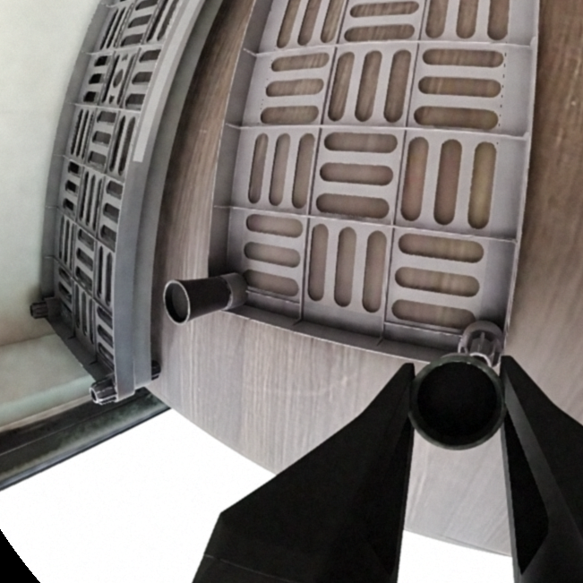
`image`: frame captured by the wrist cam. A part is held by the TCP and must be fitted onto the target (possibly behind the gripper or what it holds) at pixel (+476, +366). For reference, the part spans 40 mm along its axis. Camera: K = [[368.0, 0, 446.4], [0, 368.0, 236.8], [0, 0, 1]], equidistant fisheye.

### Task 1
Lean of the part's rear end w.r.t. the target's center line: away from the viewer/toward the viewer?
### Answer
toward

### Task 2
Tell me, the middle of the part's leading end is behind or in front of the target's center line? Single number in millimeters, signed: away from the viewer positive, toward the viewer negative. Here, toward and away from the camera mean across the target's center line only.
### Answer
-5.8

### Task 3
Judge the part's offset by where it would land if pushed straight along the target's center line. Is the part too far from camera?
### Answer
No
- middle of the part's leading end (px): (457, 381)
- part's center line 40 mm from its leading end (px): (457, 404)
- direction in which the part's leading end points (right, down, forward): [0.03, 0.22, 0.97]

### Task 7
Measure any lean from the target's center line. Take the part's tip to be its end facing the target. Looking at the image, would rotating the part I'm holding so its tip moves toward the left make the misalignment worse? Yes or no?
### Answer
Yes

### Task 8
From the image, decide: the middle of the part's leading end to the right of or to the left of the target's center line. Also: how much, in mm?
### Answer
left, 5.7 mm

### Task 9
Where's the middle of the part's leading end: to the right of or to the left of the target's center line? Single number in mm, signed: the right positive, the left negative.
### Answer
-5.7
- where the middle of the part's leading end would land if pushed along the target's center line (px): (468, 352)
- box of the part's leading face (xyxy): [427, 352, 487, 409]
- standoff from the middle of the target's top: 34.5 mm
